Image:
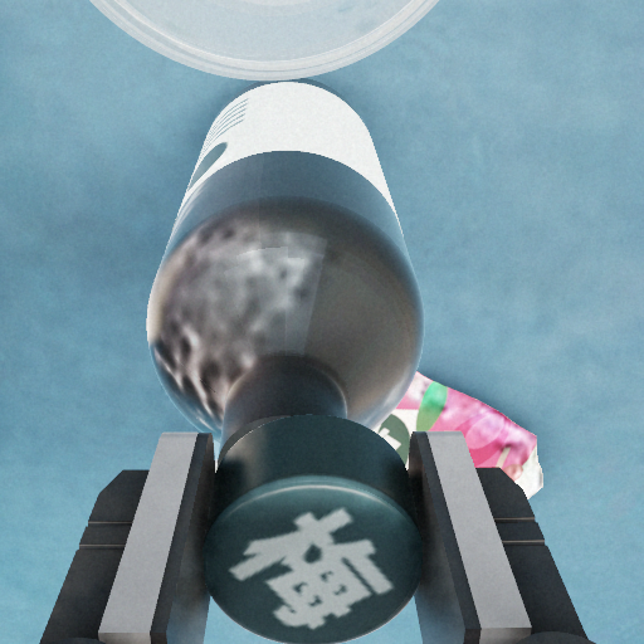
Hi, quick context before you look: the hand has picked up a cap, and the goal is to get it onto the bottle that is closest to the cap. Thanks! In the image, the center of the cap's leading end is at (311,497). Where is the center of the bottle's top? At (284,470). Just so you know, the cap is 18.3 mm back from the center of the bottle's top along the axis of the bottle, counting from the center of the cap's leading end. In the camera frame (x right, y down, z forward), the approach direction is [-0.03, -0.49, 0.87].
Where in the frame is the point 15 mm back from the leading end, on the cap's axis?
(313,571)
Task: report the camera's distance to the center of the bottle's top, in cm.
13.5 cm
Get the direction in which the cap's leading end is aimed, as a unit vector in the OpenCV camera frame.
[-0.02, -0.44, 0.90]
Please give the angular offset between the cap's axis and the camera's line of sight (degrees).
39.4°
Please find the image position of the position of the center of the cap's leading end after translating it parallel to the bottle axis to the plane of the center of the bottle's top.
(309,422)
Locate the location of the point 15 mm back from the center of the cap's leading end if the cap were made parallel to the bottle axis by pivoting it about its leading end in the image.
(314,575)
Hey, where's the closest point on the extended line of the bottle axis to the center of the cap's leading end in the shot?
(283,547)
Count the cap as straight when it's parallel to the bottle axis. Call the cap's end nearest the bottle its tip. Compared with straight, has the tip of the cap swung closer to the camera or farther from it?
farther
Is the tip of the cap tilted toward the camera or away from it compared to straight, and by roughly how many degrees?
Away from the camera, 3.0°
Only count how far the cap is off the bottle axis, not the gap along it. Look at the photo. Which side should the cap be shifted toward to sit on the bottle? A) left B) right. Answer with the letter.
A
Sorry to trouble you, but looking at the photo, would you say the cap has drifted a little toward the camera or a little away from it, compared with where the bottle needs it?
toward
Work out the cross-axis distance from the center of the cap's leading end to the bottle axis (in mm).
11 mm
